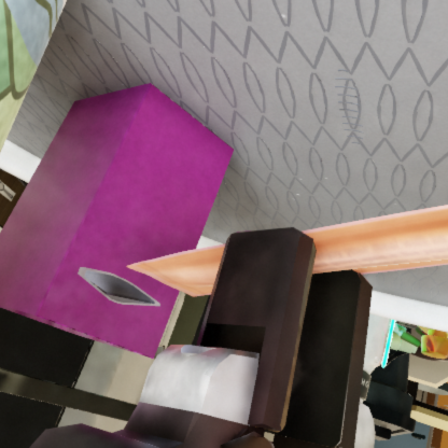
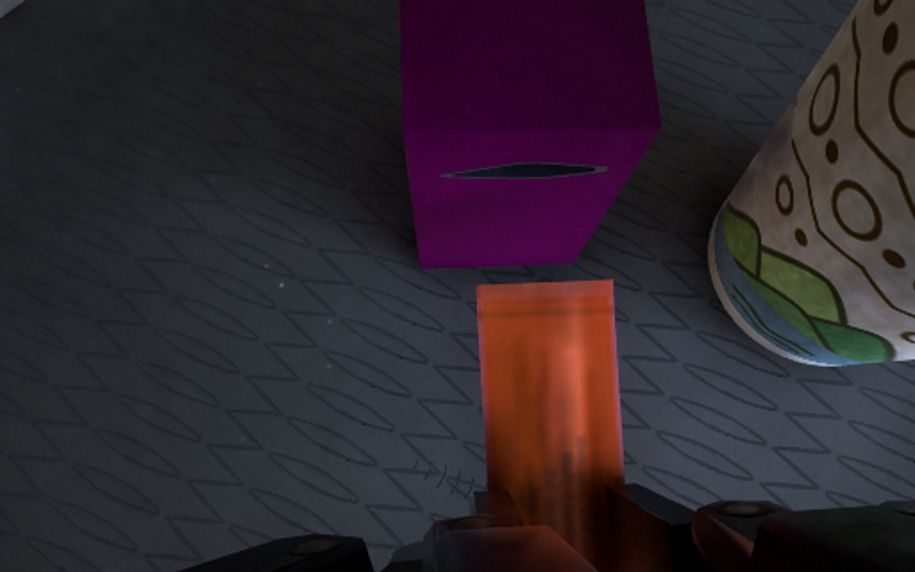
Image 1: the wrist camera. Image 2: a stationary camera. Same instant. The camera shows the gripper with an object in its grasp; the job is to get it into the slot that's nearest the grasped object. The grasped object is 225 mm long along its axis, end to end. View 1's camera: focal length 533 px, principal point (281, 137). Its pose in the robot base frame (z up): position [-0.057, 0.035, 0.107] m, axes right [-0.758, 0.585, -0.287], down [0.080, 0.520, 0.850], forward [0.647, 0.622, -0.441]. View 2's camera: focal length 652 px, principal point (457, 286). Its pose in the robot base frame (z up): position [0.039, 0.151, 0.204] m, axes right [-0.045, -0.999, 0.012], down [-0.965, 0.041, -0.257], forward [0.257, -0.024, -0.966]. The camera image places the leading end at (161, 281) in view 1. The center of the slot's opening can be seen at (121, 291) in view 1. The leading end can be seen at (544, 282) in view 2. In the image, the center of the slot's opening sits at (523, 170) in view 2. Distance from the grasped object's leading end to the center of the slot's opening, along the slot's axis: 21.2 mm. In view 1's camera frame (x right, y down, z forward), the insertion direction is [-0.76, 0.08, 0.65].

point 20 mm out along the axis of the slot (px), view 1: (160, 298)
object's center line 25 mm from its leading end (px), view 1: (225, 272)
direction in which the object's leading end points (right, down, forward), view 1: [-0.80, 0.25, 0.55]
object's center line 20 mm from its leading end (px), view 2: (550, 387)
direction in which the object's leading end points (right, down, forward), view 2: [-0.05, -1.00, 0.06]
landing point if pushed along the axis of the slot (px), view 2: (535, 179)
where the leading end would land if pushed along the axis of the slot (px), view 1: (119, 275)
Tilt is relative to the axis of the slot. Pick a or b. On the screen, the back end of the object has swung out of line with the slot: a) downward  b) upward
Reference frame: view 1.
b
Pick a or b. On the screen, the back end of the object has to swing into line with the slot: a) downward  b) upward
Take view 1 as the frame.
a
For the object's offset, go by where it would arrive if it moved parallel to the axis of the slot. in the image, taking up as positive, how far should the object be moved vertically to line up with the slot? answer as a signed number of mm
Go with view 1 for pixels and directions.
-4.6 mm
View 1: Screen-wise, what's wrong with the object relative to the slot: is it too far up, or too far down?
It's too far up on the screen.
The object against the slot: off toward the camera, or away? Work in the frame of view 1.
toward the camera
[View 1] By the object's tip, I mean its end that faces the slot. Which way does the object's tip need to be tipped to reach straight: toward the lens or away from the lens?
Away from the lens, by 2°.
